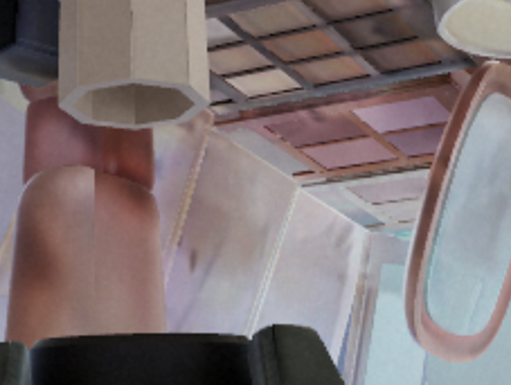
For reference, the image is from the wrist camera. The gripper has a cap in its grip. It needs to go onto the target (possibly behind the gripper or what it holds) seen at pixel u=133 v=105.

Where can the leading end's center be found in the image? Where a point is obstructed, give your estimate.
[141, 339]

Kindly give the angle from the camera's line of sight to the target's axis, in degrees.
71.3 degrees

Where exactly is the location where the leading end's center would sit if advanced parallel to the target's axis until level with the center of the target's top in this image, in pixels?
[137, 94]

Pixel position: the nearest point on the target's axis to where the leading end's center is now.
[137, 345]

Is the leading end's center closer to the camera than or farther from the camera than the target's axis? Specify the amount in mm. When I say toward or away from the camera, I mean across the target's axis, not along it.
Closer, 3.1 mm

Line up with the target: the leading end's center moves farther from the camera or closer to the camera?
Farther

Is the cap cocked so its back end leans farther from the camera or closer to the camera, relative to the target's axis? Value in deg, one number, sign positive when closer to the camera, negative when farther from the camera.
-6.1

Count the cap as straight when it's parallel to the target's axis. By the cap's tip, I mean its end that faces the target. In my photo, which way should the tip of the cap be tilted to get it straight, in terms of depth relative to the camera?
Away from the camera
